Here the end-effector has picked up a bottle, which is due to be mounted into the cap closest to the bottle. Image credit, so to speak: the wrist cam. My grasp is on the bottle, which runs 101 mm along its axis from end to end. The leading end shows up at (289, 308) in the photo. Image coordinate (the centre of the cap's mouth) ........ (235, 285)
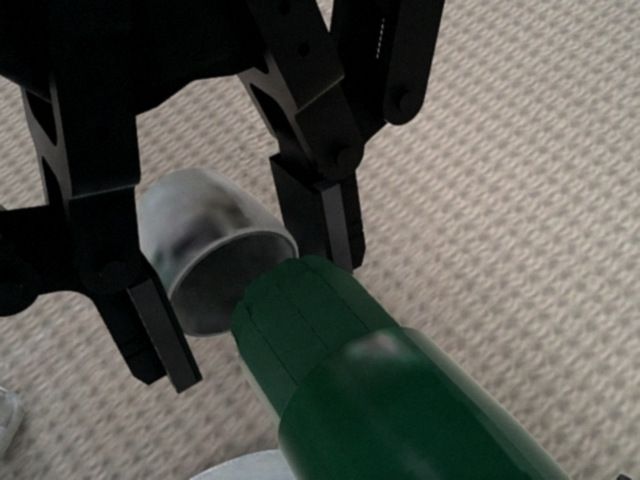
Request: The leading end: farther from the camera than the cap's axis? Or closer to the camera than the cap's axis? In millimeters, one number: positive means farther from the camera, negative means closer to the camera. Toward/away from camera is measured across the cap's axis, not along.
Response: -9.6
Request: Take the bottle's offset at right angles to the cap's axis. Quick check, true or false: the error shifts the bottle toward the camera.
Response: True
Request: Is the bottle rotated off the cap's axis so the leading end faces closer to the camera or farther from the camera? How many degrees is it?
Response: 11° farther
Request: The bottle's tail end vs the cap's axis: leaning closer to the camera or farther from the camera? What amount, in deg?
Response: 11° closer
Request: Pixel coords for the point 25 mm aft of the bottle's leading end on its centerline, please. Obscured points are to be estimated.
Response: (344, 380)
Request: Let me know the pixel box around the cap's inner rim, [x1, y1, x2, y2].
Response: [173, 234, 292, 334]
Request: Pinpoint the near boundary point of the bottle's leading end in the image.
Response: (262, 269)
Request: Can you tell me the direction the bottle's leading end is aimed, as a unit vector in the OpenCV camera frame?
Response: [-0.48, -0.51, 0.71]
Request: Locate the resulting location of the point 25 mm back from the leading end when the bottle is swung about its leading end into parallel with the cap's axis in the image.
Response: (350, 390)
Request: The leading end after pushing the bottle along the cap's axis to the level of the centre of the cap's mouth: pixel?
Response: (245, 250)
